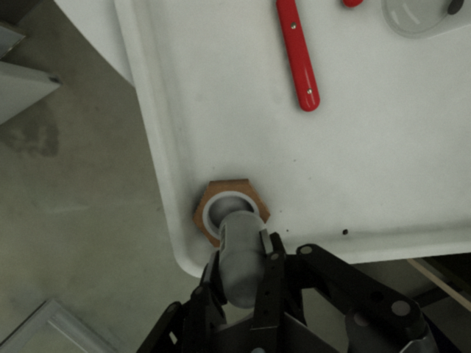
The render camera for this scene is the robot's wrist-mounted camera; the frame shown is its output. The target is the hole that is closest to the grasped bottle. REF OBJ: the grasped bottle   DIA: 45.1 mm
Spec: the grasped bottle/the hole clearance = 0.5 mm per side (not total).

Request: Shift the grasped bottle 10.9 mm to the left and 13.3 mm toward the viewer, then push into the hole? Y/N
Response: Yes. It's already straight, so go ahead.

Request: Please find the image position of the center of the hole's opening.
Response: (231, 217)

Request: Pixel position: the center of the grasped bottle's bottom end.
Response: (242, 231)

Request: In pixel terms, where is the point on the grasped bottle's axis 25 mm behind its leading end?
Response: (243, 247)

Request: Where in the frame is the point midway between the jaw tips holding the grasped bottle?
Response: (243, 247)

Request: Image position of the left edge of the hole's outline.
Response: (206, 217)

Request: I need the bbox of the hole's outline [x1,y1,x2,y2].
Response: [207, 195, 255, 238]

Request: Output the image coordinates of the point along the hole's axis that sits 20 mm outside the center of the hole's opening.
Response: (230, 228)

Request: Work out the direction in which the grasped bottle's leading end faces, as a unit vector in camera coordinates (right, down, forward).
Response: [0.00, -0.26, 0.97]

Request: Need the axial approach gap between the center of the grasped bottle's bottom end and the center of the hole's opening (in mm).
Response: 3.0

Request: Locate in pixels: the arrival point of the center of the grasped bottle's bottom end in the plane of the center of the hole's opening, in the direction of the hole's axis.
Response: (242, 229)
